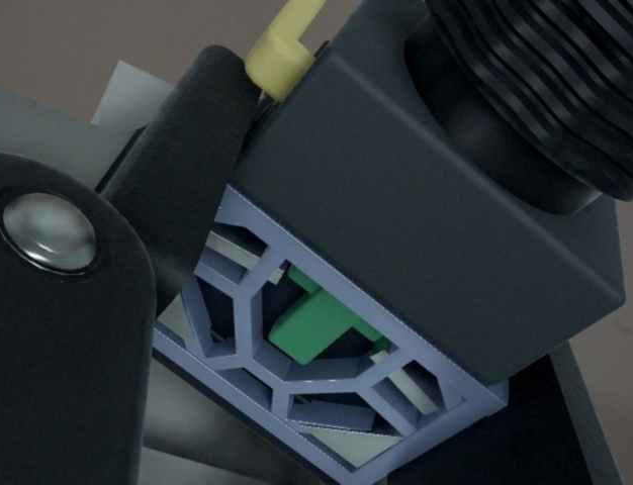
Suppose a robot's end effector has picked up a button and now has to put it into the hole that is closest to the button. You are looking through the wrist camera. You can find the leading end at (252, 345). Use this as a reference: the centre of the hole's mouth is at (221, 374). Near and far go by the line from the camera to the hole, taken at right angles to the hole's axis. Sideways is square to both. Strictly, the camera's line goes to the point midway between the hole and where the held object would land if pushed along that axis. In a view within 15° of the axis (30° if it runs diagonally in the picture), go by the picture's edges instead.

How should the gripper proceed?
Swing the button's back end 9° to the near side, pivoting on its leading end. Roll it 18° counterclockwise, as seen from its back end. Then push it straight in.
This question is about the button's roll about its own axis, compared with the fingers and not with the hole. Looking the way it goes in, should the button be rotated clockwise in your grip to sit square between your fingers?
No
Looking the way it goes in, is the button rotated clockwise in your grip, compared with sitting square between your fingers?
Yes
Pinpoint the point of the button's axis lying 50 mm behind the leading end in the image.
(576, 44)
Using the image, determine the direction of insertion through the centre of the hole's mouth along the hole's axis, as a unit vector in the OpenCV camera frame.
[-0.50, 0.50, 0.71]
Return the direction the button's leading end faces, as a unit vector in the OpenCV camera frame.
[-0.57, 0.57, 0.59]
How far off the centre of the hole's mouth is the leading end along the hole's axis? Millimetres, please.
10 mm
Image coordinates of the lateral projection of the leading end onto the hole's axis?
(254, 343)
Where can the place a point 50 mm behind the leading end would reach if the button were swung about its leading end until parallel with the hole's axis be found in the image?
(555, 68)
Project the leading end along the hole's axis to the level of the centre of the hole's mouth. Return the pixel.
(219, 376)
